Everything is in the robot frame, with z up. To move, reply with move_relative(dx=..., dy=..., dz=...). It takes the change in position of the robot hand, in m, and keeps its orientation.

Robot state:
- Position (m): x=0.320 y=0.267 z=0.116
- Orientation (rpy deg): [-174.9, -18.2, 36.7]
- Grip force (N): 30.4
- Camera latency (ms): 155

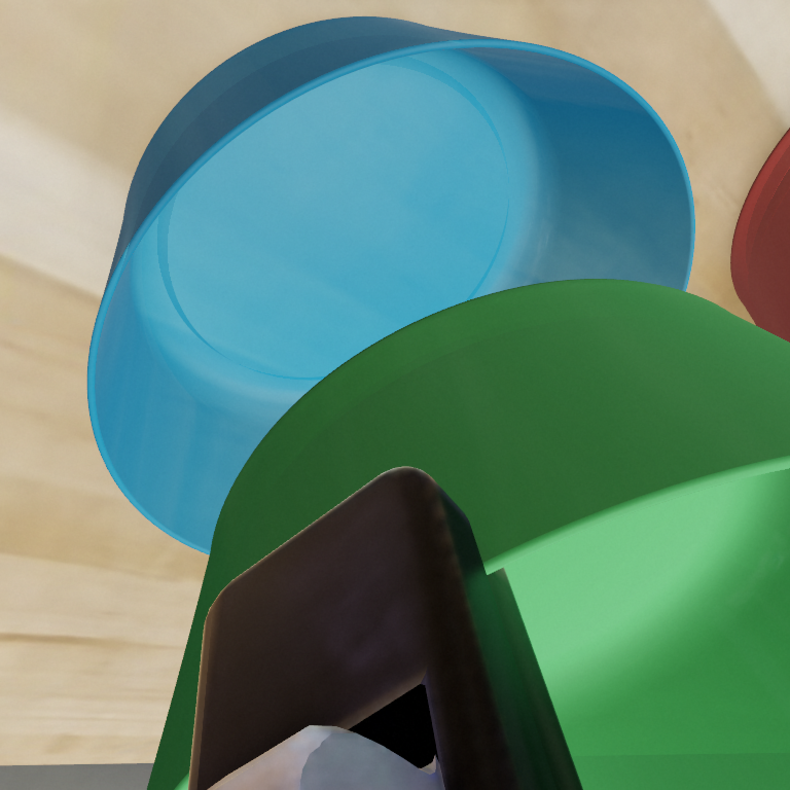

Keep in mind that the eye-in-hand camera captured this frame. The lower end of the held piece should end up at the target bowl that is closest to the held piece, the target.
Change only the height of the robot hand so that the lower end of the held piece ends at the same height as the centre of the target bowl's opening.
move_relative(dx=0.000, dy=0.000, dz=-0.037)
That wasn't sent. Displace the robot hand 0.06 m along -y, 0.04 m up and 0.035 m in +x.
move_relative(dx=0.035, dy=-0.060, dz=0.040)
